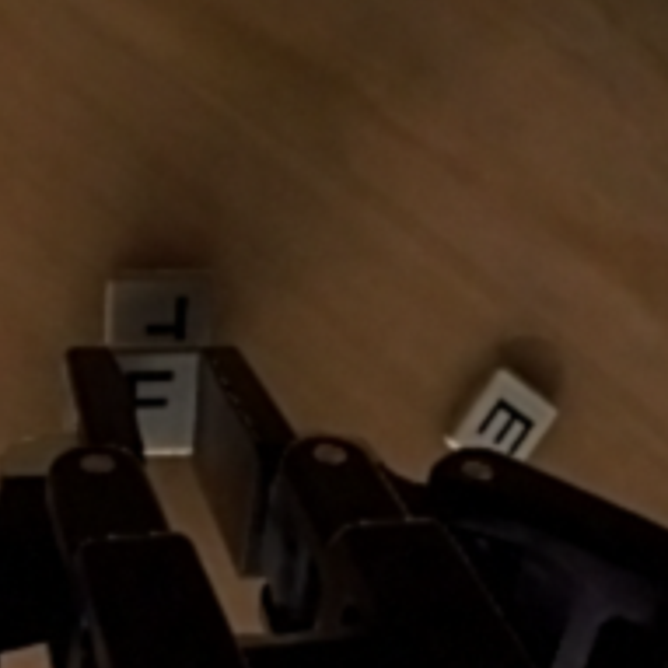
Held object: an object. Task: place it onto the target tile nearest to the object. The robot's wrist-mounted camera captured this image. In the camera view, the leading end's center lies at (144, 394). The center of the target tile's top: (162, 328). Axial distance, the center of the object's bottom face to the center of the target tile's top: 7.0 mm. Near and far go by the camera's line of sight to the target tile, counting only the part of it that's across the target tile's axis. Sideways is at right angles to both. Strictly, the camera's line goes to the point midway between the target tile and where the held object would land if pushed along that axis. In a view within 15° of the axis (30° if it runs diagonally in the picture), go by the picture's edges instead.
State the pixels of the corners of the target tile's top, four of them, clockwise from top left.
(109, 275), (219, 273), (213, 379), (106, 382)

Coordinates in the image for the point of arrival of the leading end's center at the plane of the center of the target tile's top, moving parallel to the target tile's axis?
(137, 380)

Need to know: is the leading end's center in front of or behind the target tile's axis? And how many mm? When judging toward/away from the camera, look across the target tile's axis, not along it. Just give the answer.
behind, 5.9 mm

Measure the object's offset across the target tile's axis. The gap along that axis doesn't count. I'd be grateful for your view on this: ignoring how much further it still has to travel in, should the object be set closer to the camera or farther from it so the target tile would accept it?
closer

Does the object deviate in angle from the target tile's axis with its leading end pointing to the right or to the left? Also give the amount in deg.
0°

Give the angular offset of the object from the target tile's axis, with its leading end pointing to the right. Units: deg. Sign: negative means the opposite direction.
0

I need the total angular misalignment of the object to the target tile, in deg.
0°
